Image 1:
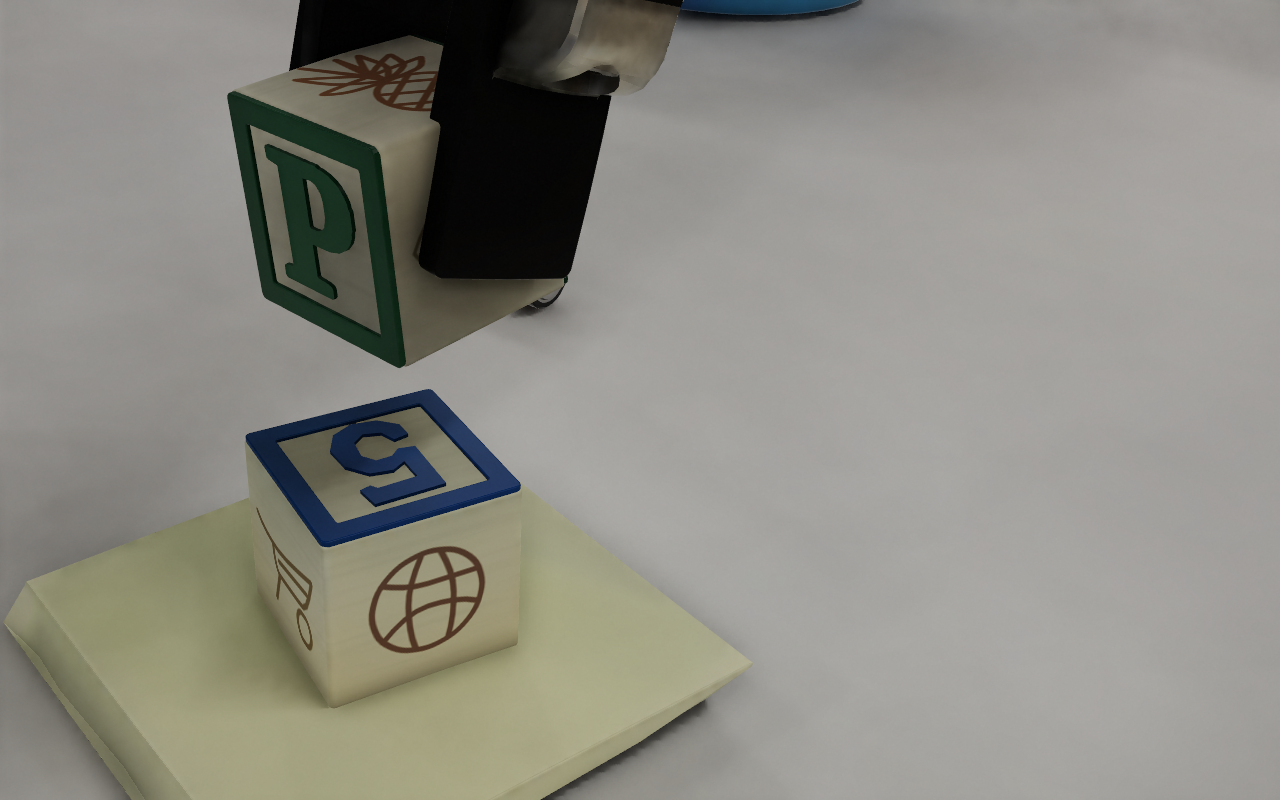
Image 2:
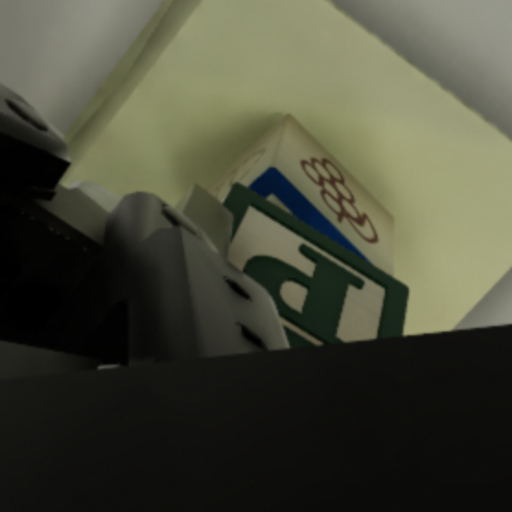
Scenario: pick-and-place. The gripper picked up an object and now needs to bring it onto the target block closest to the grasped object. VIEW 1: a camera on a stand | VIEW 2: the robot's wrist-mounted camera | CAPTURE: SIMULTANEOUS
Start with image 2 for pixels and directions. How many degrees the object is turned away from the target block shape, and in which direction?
14.7° counterclockwise

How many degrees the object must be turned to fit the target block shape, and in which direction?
14.7° clockwise

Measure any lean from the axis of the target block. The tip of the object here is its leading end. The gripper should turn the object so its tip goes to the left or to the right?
So the tip goes to the left.

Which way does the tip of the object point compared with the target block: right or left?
Right

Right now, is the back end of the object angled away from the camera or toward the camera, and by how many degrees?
Away from the camera, 3.4 degrees

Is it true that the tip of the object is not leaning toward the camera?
No

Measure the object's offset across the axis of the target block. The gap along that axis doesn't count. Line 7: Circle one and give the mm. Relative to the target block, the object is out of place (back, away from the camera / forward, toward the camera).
Forward, toward the camera, 7.9 mm

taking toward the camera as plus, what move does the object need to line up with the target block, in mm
-7.9 mm

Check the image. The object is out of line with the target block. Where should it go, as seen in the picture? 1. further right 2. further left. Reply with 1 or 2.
2

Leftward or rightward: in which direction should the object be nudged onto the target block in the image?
Leftward
